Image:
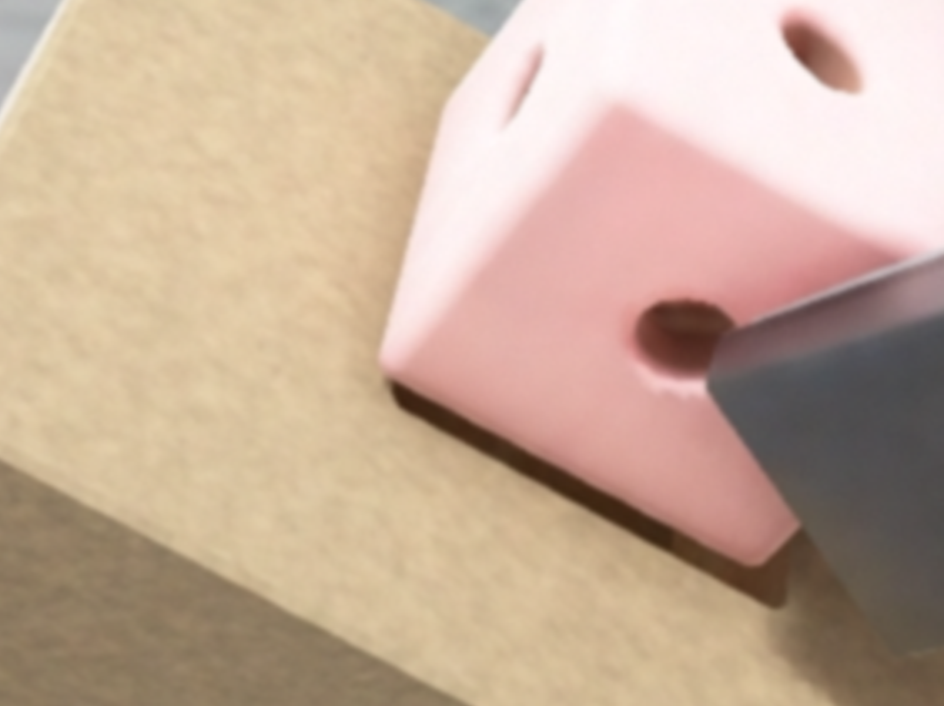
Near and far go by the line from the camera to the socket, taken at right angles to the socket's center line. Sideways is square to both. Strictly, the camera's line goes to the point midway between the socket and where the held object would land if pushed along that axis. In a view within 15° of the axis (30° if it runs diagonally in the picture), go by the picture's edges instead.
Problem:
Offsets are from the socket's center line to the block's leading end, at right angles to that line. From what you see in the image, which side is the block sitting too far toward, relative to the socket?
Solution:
The left
